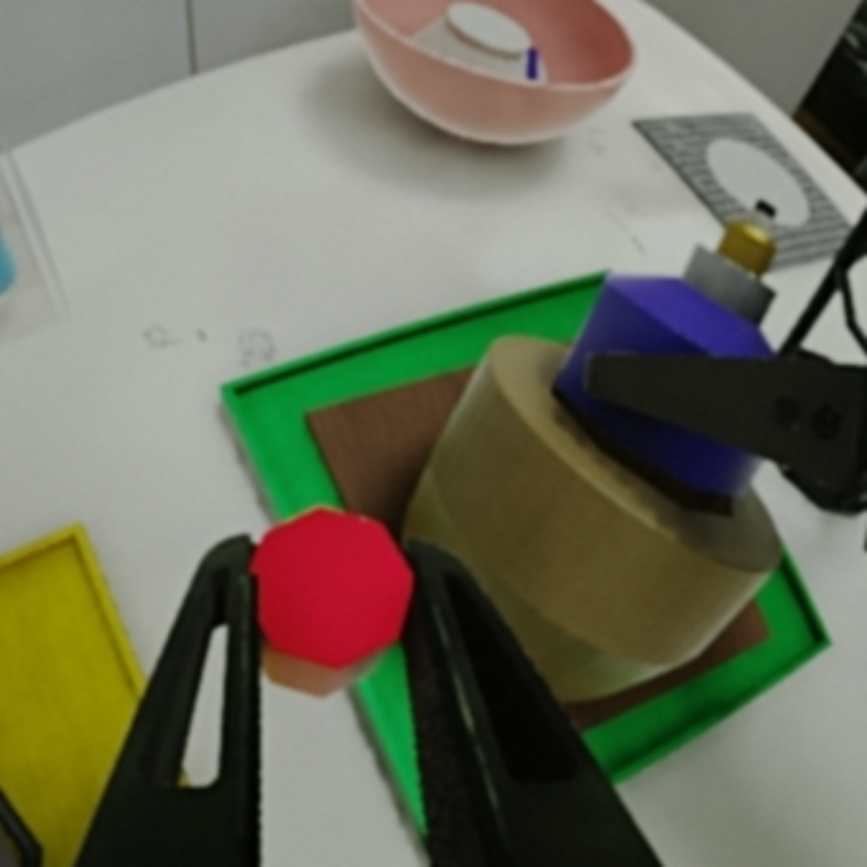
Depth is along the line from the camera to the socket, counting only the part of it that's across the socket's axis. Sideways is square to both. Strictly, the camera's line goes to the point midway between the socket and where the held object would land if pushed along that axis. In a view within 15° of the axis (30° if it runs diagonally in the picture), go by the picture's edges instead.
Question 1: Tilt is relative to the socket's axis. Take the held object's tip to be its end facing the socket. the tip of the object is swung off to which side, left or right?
right
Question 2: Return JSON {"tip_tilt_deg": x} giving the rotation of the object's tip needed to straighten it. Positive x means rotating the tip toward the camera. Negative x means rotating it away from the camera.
{"tip_tilt_deg": -2}
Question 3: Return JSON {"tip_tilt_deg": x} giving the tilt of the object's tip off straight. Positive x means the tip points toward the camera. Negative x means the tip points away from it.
{"tip_tilt_deg": 2}
